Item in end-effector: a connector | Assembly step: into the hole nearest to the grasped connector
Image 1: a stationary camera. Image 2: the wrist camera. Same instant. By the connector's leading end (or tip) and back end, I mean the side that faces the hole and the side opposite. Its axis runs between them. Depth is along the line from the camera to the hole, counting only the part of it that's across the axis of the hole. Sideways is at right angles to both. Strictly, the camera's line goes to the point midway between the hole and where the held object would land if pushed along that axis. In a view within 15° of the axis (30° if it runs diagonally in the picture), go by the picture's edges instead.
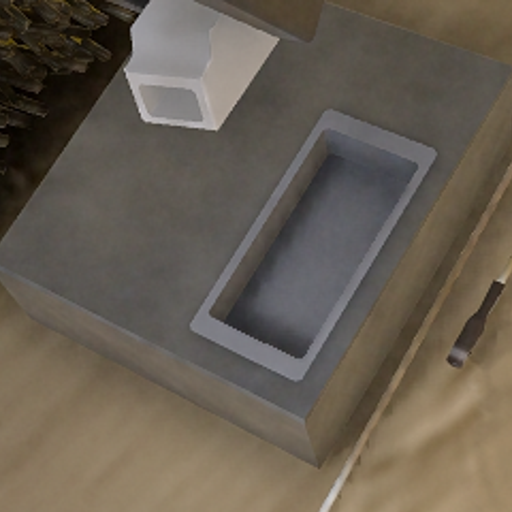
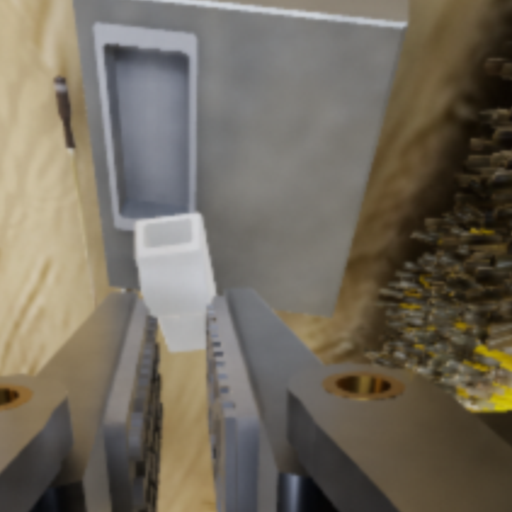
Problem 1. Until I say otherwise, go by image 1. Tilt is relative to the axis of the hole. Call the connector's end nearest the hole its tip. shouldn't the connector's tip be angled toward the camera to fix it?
no

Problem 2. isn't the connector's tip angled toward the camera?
yes

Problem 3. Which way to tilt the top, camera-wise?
Toward the camera.

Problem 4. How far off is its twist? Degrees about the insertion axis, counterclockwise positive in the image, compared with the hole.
+8

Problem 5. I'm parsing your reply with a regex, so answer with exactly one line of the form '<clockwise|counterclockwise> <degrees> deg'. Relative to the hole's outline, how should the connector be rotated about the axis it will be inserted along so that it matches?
clockwise 8 deg

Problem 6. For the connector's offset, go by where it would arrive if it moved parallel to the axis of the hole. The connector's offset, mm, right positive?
-4 mm

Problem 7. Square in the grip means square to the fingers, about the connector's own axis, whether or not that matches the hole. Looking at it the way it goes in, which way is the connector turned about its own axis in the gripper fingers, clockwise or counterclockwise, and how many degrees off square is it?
8° counterclockwise

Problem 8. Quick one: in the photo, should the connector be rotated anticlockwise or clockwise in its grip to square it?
It should be rotated clockwise in its grip.

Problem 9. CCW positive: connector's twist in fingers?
+8°

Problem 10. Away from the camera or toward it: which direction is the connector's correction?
Toward the camera.
